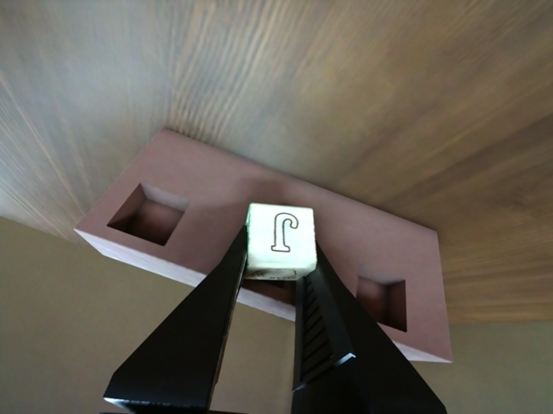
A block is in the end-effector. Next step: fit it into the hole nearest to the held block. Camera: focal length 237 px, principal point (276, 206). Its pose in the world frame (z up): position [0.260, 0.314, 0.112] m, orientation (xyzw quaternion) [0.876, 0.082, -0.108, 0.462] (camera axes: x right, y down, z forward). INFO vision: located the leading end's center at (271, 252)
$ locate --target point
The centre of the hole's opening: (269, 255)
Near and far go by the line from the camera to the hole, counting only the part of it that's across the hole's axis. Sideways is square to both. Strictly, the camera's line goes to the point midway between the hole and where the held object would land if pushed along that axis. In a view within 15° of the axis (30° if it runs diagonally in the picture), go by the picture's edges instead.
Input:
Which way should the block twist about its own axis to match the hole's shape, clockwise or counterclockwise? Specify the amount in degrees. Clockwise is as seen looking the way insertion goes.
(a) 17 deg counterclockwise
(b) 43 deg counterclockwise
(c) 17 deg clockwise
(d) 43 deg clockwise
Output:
c
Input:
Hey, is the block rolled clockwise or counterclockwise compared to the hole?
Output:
Counterclockwise
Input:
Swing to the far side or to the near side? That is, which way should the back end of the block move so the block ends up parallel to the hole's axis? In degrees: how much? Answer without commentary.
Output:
Far side, 4 deg
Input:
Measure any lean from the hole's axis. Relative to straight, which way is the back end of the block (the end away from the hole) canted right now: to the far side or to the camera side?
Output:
Camera side
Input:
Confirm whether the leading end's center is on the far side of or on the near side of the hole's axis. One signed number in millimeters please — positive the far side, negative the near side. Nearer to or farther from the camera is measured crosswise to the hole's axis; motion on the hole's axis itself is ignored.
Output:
0.2
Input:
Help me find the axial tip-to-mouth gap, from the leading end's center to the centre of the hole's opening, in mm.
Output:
4.0 mm
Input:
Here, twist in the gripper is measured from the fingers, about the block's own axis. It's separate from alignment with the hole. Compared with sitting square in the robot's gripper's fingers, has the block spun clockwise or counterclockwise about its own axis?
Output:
Counterclockwise
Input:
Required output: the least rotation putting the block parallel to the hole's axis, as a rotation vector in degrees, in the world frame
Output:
[-4, 1, -1]
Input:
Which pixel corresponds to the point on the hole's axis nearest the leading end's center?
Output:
(270, 252)
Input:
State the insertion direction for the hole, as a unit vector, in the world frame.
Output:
[-0.19, -0.98, 0.00]
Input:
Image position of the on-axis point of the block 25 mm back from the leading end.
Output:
(280, 237)
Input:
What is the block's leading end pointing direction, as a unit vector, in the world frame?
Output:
[-0.18, -0.98, -0.07]
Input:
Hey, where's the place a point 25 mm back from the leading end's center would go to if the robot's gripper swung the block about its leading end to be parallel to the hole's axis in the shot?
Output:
(282, 234)
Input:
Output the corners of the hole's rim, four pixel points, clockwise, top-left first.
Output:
(252, 223), (300, 240), (288, 290), (233, 271)
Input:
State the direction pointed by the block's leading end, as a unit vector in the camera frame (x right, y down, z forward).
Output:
[-0.20, 0.45, 0.87]
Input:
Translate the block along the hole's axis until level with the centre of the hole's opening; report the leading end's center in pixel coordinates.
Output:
(269, 254)
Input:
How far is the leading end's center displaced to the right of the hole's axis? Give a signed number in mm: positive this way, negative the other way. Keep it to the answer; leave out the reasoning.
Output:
0.1
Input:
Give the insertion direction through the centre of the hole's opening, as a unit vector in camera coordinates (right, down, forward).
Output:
[-0.23, 0.50, 0.83]
